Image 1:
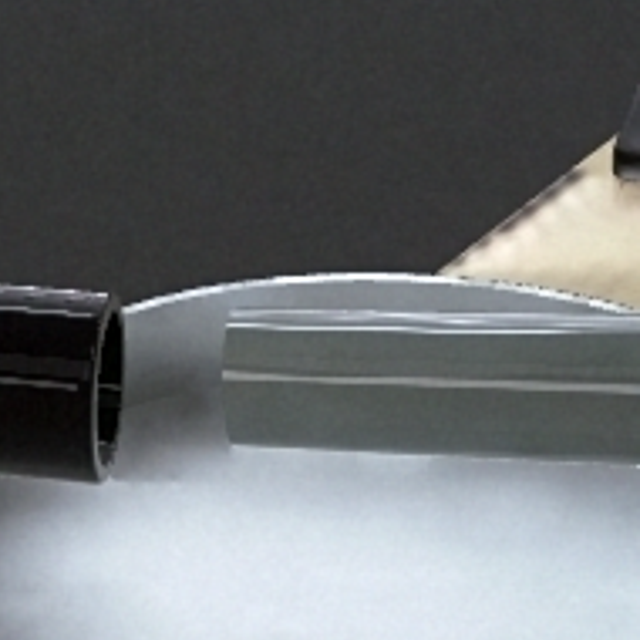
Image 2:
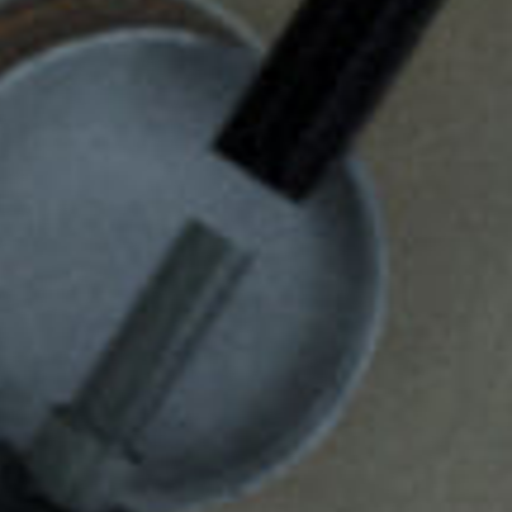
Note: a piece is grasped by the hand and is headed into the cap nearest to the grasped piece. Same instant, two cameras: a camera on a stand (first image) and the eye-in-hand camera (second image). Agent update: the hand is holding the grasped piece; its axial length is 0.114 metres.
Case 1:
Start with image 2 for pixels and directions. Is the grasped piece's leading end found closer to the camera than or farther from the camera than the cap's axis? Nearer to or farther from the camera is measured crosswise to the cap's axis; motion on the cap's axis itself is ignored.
closer
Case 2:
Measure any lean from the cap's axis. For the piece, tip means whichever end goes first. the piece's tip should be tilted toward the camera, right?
yes
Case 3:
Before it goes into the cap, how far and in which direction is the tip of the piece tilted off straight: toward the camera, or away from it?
5° away from the camera
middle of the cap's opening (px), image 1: (109, 388)
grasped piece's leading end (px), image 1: (234, 376)
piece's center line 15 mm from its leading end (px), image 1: (493, 385)
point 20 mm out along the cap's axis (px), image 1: (444, 419)
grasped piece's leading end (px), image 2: (222, 237)
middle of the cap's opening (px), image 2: (254, 178)
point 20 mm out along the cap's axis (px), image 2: (161, 323)
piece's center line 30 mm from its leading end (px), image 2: (82, 456)
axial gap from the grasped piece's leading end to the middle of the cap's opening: 0.0077 m
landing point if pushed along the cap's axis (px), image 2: (258, 180)
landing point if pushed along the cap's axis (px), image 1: (109, 365)
